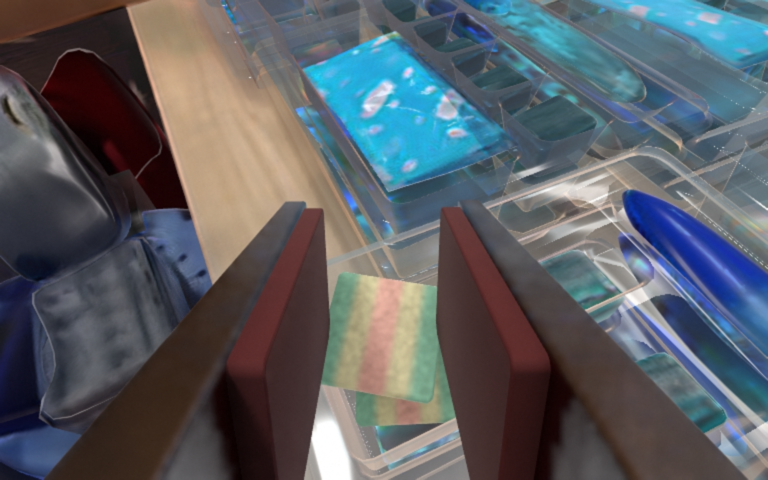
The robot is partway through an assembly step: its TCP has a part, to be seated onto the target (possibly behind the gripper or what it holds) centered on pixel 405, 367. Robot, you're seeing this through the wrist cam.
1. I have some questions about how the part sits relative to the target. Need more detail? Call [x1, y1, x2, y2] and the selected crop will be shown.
[260, 200, 540, 480]
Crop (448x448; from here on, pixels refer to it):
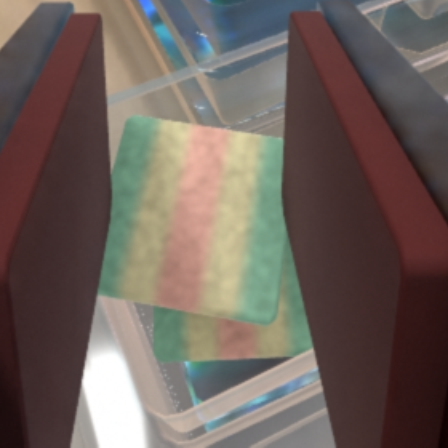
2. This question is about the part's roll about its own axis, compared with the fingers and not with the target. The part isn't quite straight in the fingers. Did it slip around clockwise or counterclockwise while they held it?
It slipped around clockwise, 11 degrees.
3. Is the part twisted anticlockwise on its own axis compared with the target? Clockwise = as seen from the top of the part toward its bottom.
No
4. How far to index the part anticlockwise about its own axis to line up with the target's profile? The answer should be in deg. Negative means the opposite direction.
12
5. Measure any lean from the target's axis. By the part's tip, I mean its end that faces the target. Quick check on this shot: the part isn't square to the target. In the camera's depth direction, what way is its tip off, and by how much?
Away from the camera, 4°
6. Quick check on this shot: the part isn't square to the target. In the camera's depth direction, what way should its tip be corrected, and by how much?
Toward the camera, 4°
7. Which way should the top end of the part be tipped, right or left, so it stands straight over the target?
It should be tipped left.
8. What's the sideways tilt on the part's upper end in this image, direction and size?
Right, 4°
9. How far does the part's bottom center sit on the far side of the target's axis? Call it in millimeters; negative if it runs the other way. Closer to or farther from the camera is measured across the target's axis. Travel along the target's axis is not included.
0
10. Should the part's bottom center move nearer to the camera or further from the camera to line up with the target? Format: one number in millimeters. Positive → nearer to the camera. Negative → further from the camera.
0
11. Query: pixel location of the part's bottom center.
(195, 217)
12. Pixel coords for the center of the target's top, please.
(232, 267)
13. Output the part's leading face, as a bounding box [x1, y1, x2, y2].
[82, 123, 294, 329]
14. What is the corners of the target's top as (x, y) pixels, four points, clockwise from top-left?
(153, 197), (303, 189), (325, 350), (151, 358)
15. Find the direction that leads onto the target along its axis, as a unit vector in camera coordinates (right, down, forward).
[0.07, 0.63, 0.78]
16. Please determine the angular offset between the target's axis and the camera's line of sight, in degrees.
23 degrees
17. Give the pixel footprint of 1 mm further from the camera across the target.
7.4
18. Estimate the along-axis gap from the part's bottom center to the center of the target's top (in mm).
14 mm
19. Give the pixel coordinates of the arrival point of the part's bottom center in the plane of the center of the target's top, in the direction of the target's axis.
(203, 267)
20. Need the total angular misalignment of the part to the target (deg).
6 degrees
